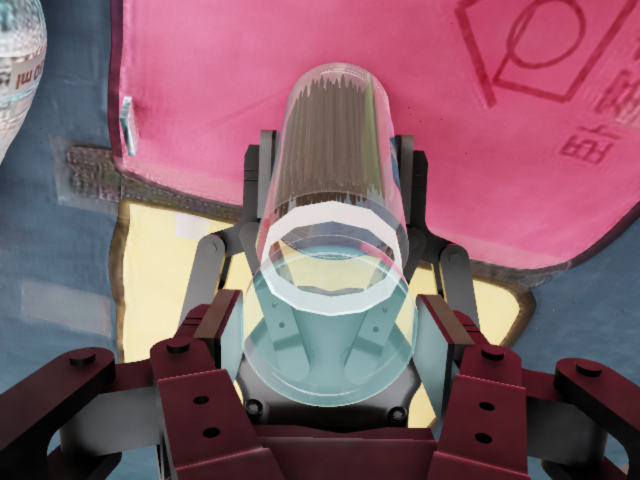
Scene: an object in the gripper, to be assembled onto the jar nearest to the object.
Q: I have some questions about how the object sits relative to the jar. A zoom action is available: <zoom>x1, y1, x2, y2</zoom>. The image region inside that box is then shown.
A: <zoom>150, 170, 400, 420</zoom>
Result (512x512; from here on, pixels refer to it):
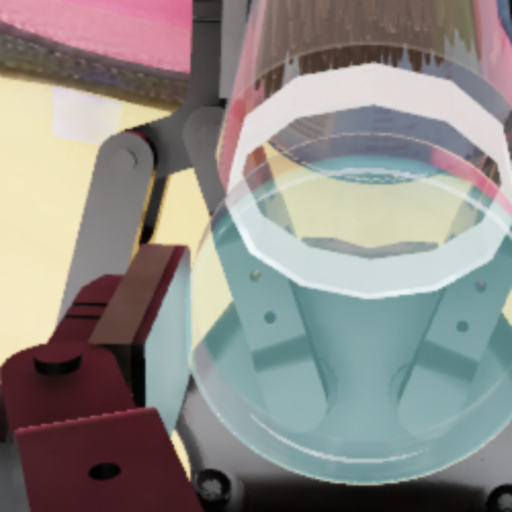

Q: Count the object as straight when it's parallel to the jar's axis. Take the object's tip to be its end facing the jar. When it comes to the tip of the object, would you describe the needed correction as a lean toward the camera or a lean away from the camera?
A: Toward

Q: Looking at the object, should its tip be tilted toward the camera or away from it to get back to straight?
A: toward

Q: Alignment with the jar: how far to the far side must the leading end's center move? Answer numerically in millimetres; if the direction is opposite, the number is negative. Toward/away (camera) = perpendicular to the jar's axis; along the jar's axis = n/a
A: -4.2

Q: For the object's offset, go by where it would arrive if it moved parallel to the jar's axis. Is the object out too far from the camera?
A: Yes

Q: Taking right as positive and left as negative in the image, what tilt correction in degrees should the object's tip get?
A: 2°

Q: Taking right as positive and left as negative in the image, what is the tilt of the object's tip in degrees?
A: -2°

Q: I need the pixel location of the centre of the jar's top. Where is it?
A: [370, 208]

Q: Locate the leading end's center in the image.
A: [364, 294]

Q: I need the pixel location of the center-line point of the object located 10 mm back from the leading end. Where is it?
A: [366, 326]

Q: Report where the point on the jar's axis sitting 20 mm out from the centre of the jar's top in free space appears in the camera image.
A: [366, 304]

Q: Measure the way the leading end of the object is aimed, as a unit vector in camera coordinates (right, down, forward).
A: [-0.01, -0.32, 0.95]

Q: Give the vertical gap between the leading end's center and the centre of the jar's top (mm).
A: 14.8 mm

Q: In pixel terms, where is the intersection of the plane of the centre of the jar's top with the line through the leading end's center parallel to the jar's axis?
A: [367, 225]

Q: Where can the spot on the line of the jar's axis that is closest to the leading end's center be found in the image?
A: [367, 277]

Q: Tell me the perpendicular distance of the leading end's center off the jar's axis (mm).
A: 4.2 mm
